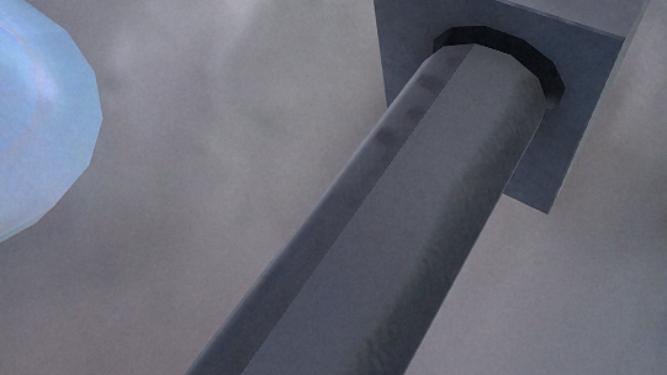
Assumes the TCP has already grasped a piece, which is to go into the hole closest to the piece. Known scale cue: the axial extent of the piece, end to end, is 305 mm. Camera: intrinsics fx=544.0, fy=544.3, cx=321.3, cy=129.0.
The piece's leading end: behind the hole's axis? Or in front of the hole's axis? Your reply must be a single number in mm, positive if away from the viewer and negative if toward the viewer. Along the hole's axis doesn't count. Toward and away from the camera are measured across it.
3.7
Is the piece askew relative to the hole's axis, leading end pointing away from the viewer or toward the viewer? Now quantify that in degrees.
11° away
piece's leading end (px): (480, 92)
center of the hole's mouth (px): (493, 72)
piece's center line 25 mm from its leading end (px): (444, 148)
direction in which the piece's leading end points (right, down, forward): [0.54, -0.65, 0.53]
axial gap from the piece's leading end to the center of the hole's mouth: 5.7 mm
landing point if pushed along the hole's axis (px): (489, 78)
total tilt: 11°
